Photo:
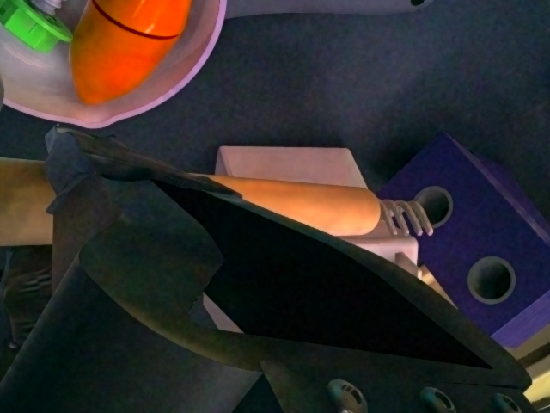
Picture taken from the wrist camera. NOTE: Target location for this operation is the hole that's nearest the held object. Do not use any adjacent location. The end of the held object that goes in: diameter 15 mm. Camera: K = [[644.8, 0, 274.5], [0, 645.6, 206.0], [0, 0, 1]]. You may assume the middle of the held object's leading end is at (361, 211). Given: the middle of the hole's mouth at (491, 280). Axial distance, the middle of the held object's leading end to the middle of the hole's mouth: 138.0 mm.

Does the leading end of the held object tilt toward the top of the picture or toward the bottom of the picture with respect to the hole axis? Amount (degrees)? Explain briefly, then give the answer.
Leading end at (361, 211)
50 mm back along its center line: (256, 210)
If it were straight, that would be at (262, 166)
The difference has a component of 42.2 px toward the bottom of the picture
At about 4.02 px/mm, that's 42.2 / 4.02 = 10.5 mm
Its rear end leans asin(10.5 / 50) = 12° that way, so its leading end points toward the top of the picture
So: up, 12°
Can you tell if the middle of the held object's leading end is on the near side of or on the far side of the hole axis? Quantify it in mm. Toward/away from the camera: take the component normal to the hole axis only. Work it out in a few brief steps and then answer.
Leading end at (361, 211), hole at (491, 280)
Gap along the axis ≈ 138.0 mm
Pushed straight in, it lands at (504, 275)
Its miss has a component of 9.9 px to the near side
Scale that way ≈ 2.1 px/mm
Offset = 9.9 / 2.1 = 4.7 mm
So: near side, 4.7 mm
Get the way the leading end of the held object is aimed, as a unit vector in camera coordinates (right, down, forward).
[0.63, 0.01, 0.78]
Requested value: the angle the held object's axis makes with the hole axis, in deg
12°
